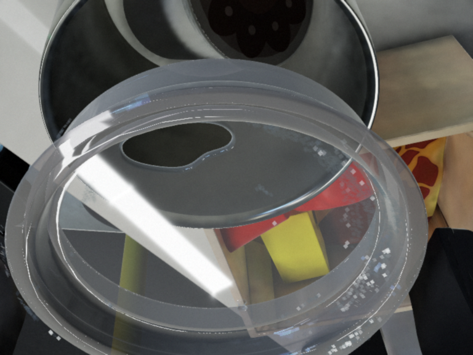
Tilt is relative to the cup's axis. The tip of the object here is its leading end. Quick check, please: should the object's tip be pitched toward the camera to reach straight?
Yes
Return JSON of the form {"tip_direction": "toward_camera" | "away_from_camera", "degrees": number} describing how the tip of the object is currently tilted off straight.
{"tip_direction": "away_from_camera", "degrees": 4}
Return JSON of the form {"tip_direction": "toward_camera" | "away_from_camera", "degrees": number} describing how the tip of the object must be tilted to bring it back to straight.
{"tip_direction": "toward_camera", "degrees": 4}
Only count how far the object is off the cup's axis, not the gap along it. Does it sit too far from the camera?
Yes.
